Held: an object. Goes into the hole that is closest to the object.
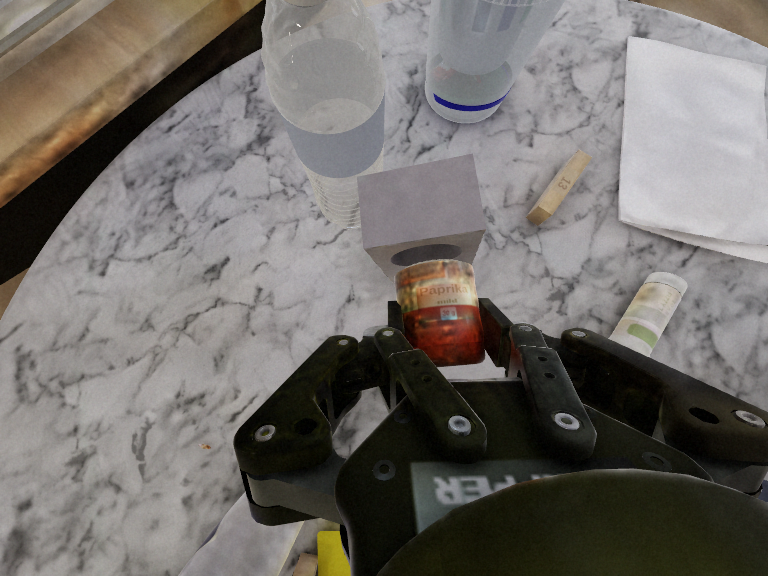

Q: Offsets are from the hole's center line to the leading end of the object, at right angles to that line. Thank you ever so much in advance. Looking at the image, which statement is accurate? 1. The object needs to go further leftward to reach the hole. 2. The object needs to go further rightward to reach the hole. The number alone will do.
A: 1

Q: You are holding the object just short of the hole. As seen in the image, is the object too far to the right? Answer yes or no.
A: Yes

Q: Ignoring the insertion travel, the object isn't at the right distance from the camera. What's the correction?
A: Move it farther from the camera.

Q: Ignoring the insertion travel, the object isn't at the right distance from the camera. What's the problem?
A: It's too close to the camera.

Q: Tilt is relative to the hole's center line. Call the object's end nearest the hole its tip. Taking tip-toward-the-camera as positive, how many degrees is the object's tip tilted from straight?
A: -4 degrees
